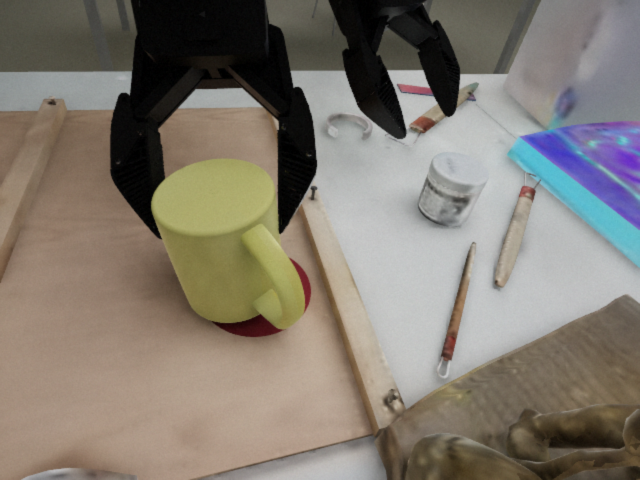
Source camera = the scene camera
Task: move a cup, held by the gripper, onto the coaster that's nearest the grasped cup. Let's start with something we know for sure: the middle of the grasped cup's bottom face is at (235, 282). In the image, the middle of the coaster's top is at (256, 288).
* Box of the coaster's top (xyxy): [199, 249, 311, 336]
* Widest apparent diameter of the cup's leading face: 98 px
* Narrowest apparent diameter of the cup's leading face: 73 px
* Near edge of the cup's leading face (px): (236, 322)
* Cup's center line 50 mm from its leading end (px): (224, 239)
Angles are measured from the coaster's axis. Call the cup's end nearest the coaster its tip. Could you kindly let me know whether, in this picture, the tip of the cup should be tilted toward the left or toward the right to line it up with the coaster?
The tip should be tilted toward the left.
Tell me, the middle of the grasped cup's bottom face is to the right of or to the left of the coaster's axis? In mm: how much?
Left, 17 mm
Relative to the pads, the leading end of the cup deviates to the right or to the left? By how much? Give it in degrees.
0°
